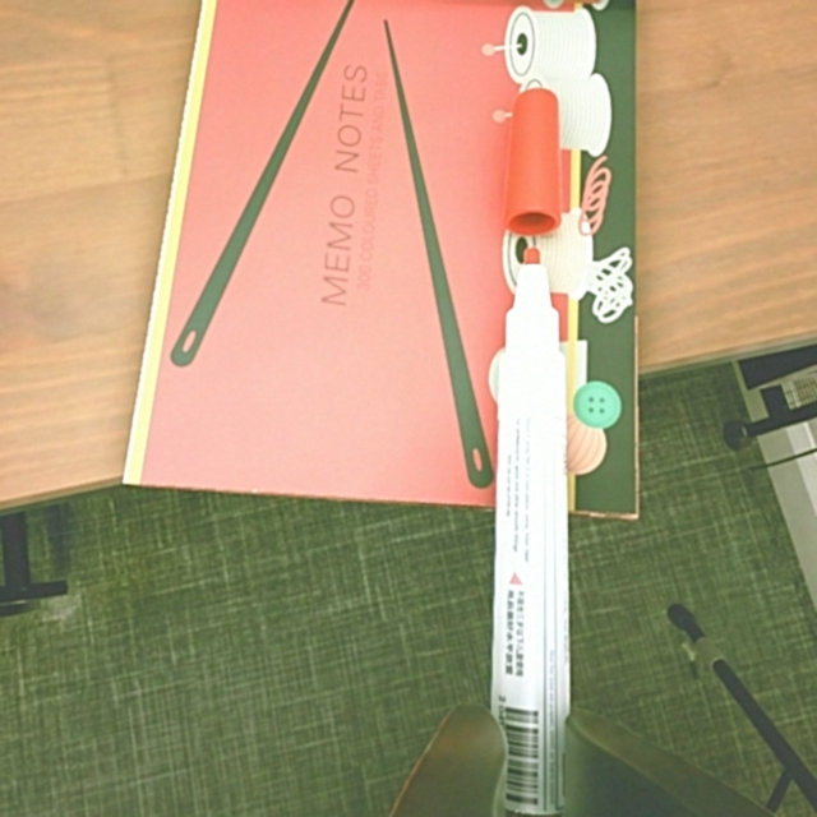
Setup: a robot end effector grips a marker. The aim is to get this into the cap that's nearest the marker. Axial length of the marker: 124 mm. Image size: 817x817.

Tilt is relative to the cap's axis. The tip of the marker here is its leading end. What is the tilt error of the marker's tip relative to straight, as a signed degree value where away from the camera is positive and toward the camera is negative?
+4°

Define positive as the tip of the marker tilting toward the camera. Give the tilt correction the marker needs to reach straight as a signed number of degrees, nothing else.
4

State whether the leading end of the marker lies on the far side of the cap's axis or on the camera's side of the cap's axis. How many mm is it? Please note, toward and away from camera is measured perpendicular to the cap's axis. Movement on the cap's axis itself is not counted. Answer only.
camera's side, 3.8 mm

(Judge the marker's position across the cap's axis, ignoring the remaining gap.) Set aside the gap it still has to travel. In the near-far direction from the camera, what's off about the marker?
It's too near the camera.

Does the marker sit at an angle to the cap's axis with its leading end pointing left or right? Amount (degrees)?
left, 1°

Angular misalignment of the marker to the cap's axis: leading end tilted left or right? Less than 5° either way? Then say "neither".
neither

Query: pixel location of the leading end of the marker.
(532, 249)

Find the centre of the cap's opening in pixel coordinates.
(532, 223)

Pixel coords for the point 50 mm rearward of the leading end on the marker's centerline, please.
(530, 444)

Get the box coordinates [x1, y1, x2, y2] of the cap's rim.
[508, 211, 556, 234]

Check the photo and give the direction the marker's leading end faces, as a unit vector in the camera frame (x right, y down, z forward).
[0.06, -0.97, 0.24]

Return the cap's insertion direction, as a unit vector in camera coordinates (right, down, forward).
[0.07, -0.98, 0.18]

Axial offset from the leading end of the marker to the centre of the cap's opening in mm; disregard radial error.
9.0 mm

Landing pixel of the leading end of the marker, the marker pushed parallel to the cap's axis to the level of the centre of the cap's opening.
(533, 216)
